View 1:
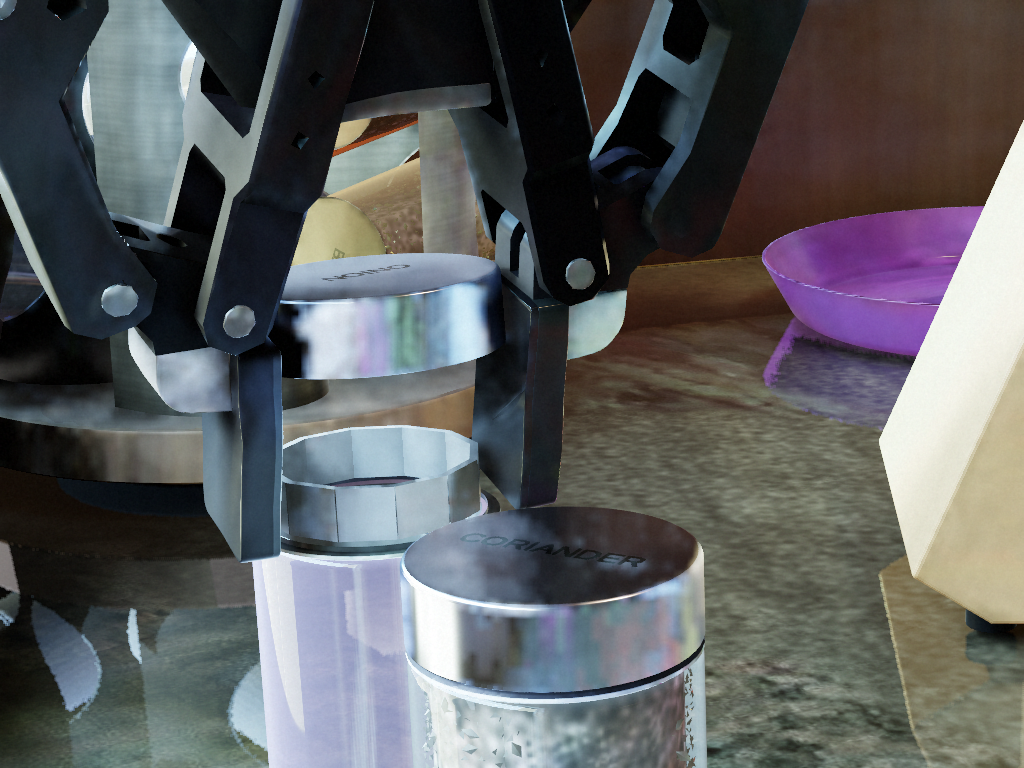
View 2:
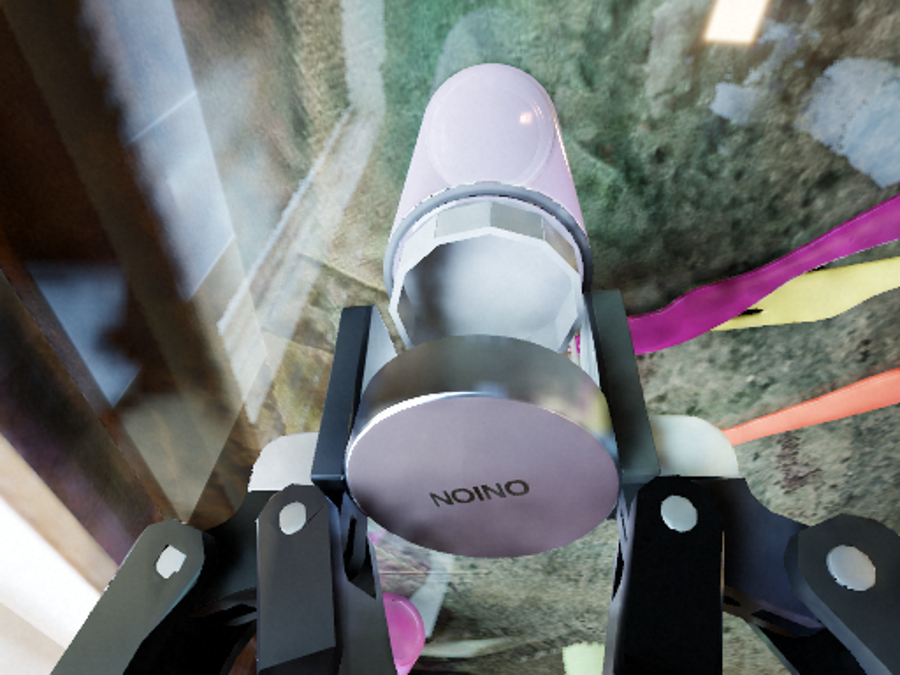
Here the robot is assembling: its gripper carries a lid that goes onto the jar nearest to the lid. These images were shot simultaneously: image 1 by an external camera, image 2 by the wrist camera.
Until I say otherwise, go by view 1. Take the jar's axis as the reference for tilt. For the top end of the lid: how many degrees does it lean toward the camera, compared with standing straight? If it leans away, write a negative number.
-3°
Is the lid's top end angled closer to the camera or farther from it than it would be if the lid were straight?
It's angled farther from the camera.
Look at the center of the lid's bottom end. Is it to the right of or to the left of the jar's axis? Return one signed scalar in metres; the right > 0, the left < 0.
0.002
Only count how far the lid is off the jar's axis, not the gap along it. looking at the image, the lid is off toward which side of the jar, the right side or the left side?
the right side
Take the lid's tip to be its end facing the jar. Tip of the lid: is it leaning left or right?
Right.
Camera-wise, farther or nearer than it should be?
Nearer
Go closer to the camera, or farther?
Farther.
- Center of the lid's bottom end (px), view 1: x=374, y=350
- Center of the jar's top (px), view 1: x=371, y=455
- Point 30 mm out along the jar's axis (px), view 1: x=360, y=283
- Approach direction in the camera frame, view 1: [0.05, 0.97, 0.26]
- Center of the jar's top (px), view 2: x=486, y=313
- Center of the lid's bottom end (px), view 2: x=482, y=429
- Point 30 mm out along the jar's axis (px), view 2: x=484, y=440
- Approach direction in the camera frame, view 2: [0.06, -0.67, 0.74]
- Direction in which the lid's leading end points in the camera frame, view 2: [0.08, -0.64, 0.77]
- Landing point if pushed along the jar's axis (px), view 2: x=483, y=348
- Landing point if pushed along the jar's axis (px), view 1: x=381, y=470
